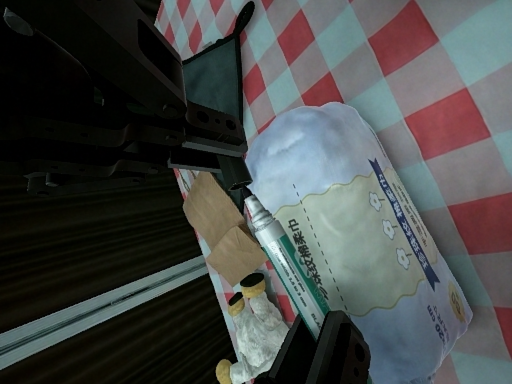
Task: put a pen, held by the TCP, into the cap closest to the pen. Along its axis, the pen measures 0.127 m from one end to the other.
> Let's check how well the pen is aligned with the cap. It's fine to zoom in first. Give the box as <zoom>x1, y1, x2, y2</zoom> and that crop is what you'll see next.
<zoom>170, 140, 270, 240</zoom>
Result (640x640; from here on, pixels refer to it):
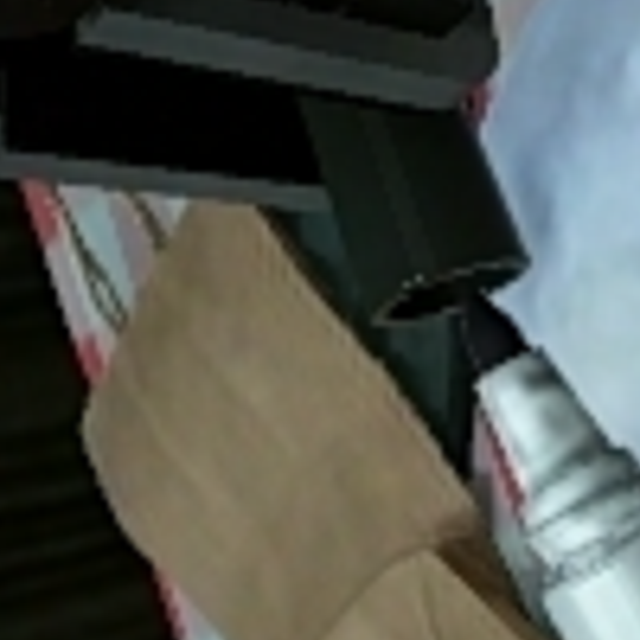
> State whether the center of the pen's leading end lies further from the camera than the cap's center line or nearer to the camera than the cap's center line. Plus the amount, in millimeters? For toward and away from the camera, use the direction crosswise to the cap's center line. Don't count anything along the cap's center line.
Can't tell exactly from this view: probably between 12.0 mm nearer and 0.0 mm. A closer look or another angle would help.
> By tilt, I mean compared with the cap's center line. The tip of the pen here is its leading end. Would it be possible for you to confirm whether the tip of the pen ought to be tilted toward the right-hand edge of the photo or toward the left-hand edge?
It ought to be tilted toward the right-hand edge.
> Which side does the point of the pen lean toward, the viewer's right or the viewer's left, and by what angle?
The viewer's left, 9.1°
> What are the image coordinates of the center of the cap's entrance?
[451, 293]
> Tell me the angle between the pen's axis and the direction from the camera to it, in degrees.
78.8
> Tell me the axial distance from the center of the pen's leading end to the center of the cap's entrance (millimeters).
1.5
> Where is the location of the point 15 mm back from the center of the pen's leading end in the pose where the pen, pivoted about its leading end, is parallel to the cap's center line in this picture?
[526, 448]
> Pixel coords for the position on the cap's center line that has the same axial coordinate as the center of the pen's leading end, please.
[456, 308]
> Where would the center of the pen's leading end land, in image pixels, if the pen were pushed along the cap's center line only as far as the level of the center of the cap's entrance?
[462, 281]
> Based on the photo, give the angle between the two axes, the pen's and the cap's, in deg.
9.2
